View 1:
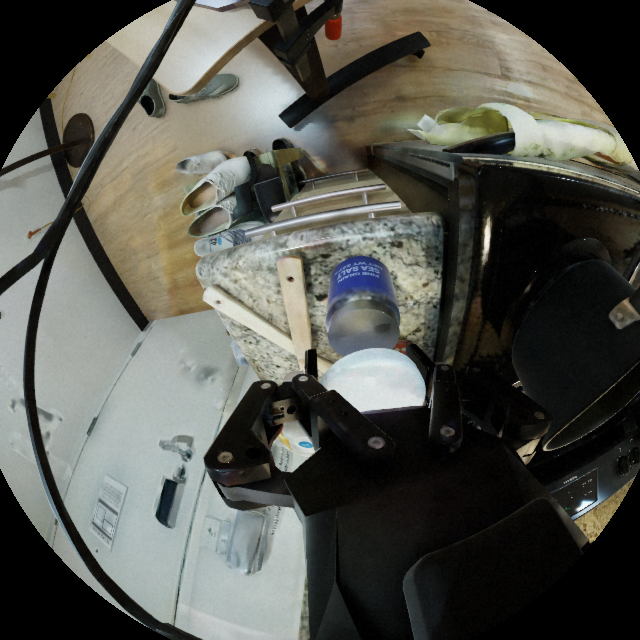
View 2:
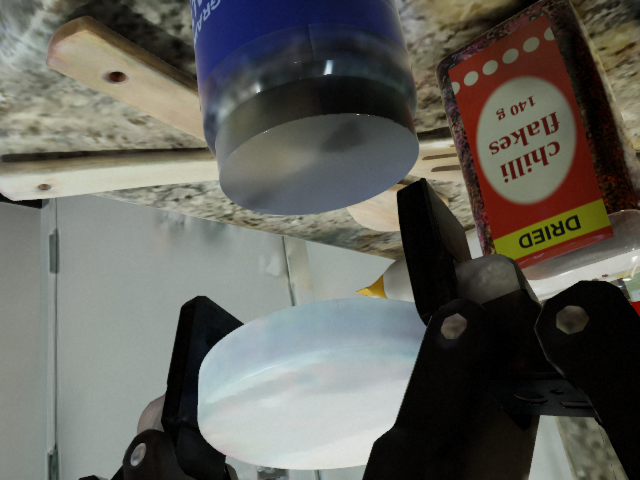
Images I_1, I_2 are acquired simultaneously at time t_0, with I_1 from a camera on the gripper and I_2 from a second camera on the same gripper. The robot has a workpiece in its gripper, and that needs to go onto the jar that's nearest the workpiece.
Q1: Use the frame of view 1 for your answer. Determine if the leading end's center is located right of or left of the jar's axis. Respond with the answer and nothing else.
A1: Right
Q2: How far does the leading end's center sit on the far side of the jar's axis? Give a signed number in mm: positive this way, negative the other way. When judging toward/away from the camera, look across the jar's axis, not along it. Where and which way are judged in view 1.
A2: -9.5
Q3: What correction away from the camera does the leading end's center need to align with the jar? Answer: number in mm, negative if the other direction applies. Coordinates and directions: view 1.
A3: 9.5
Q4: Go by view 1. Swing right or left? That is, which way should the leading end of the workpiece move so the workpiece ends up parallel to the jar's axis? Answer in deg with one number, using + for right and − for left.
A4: 9.1
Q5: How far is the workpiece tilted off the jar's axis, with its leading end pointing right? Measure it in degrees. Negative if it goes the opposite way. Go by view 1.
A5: -9.1
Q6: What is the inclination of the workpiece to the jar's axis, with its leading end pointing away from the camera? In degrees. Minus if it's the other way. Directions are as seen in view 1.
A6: 16.8
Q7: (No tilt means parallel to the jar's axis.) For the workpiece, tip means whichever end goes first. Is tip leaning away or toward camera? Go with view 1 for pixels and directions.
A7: away
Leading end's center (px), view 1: (369,394)
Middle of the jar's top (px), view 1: (364,337)
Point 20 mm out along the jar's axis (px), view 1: (365,356)
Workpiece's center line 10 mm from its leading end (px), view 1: (372,405)
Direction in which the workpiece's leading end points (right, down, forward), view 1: [-0.03, -0.40, 0.92]
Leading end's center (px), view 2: (339,374)
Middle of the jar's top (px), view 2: (320,173)
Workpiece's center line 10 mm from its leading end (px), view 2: (343,414)
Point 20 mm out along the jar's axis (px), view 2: (332,237)
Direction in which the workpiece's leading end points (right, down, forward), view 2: [-0.08, -0.77, 0.64]
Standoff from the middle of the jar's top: 58.1 mm
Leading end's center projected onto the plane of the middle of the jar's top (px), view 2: (302,162)
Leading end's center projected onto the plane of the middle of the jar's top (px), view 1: (365,329)
